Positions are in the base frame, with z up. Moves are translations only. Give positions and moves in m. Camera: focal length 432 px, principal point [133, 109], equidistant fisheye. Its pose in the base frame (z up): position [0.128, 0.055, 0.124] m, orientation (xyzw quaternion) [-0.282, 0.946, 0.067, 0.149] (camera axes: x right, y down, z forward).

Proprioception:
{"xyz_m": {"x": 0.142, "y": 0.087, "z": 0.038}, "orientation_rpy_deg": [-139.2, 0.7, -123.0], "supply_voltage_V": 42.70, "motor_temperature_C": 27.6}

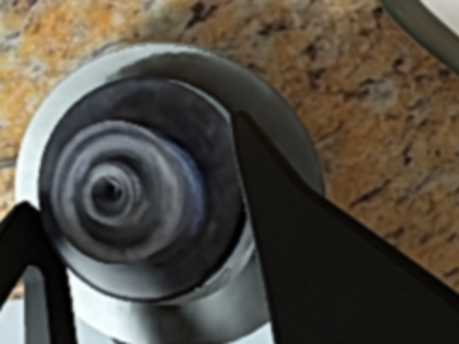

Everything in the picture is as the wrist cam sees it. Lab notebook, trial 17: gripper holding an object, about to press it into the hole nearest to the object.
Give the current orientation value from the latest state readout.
[-139.2, 0.7, -123.0]

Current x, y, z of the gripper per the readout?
{"x": 0.142, "y": 0.087, "z": 0.038}

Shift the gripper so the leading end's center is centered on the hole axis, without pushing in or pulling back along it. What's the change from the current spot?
{"x": -0.004, "y": 0.006, "z": 0.000}
